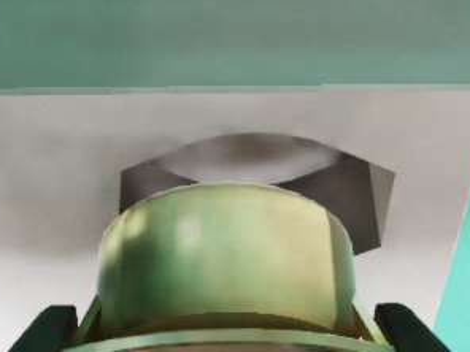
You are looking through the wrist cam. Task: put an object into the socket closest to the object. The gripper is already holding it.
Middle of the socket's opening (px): (250, 213)
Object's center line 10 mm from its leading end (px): (226, 325)
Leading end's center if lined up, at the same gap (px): (252, 244)
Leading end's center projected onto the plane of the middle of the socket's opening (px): (224, 202)
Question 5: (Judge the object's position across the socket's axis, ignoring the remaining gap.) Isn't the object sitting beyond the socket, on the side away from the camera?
No
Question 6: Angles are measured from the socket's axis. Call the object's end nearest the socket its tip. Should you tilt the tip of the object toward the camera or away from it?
away
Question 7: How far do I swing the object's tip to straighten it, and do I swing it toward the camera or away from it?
5°, away from the camera
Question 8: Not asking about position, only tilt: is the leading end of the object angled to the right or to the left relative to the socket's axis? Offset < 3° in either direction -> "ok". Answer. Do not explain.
ok
